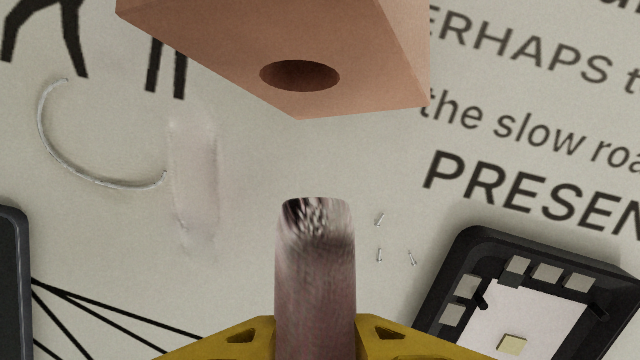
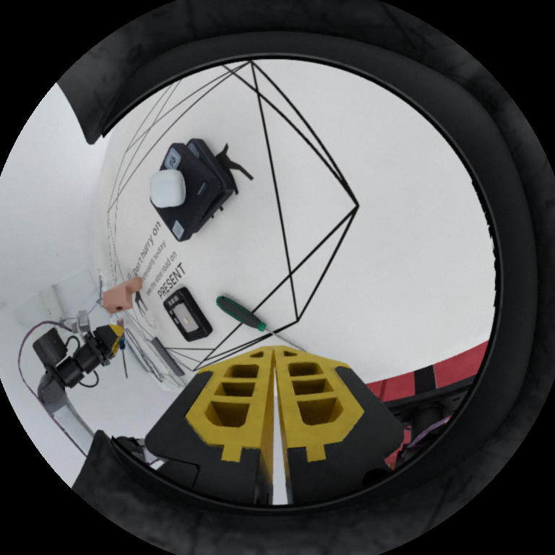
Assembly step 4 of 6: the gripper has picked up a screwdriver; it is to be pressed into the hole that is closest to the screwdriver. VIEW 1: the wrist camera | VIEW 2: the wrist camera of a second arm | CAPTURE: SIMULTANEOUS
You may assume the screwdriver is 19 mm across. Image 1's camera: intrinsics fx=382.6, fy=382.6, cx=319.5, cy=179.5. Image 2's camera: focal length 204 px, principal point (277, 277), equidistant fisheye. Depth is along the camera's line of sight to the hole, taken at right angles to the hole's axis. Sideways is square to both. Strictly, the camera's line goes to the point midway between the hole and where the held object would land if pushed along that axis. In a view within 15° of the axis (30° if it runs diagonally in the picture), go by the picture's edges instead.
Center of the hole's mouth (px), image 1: (299, 77)
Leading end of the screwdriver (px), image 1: (315, 197)
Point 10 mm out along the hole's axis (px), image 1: (298, 115)
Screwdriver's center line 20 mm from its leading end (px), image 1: (315, 281)
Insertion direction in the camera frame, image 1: [0.03, -0.99, 0.13]
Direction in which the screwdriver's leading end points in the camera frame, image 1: [0.00, -0.98, 0.17]
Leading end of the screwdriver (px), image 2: (120, 318)
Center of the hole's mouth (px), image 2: (119, 308)
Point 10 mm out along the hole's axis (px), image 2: (119, 311)
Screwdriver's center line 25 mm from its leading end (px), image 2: (120, 327)
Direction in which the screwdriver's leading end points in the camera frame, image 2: [-0.39, -0.80, 0.46]
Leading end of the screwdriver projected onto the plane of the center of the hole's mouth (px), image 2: (119, 307)
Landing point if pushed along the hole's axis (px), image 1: (318, 77)
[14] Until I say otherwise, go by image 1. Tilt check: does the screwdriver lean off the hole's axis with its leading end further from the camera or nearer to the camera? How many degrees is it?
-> Further, 3 degrees
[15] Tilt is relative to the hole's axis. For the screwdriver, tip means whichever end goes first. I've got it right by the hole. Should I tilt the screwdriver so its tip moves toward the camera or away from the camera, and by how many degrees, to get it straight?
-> Tip toward the camera, 3°
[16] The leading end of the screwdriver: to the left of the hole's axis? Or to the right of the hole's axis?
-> Right
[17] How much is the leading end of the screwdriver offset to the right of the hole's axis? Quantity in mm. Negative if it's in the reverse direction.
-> +5
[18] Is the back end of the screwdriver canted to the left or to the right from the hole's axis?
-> Right
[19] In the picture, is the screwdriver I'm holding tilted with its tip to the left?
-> Yes
